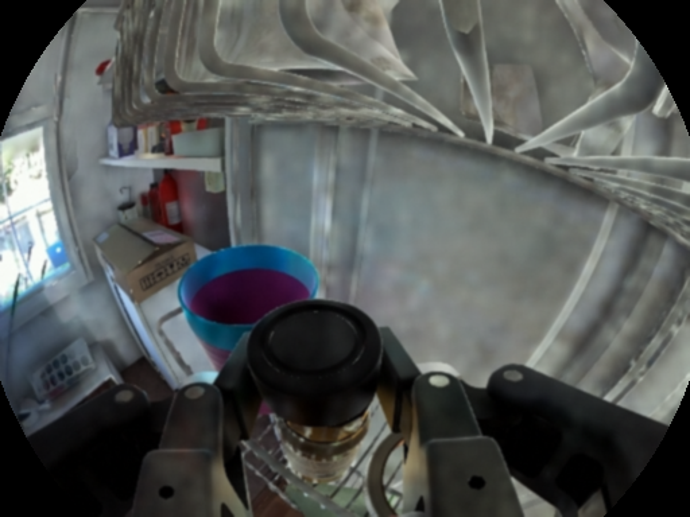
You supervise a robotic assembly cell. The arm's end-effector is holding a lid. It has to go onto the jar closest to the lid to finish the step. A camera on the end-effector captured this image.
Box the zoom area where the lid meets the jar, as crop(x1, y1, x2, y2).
crop(190, 260, 400, 470)
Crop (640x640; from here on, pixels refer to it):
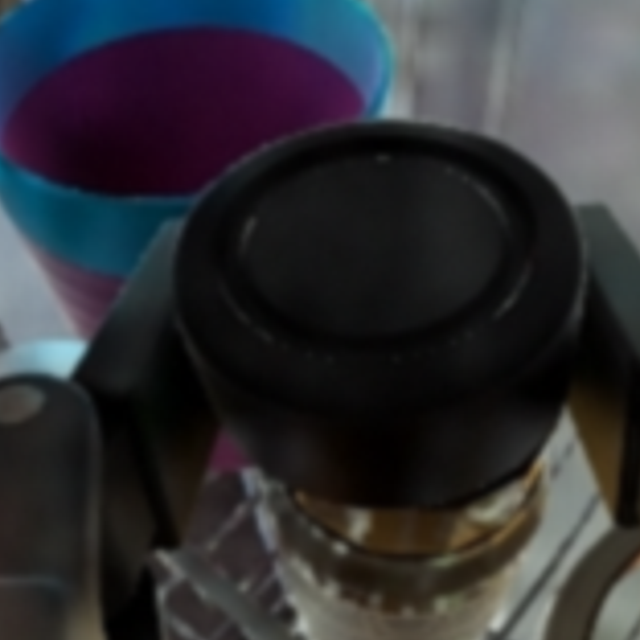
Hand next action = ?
Tilt the lid's tail end 7° right and 2° closer to the camera, pivoting on its bottom. Shift the lid 3.2 mm right. Then guide it straight on.
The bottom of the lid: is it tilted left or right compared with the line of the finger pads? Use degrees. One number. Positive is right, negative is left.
2
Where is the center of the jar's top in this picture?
(413, 378)
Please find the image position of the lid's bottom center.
(389, 350)
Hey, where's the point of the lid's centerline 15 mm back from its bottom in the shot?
(377, 265)
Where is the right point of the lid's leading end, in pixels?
(574, 348)
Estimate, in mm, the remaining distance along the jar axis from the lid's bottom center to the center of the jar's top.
7.0 mm
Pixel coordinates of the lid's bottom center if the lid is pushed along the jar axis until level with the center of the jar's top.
(387, 380)
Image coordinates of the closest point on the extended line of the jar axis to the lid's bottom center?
(416, 348)
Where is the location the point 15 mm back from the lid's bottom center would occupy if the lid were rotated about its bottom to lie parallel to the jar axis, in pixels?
(394, 270)
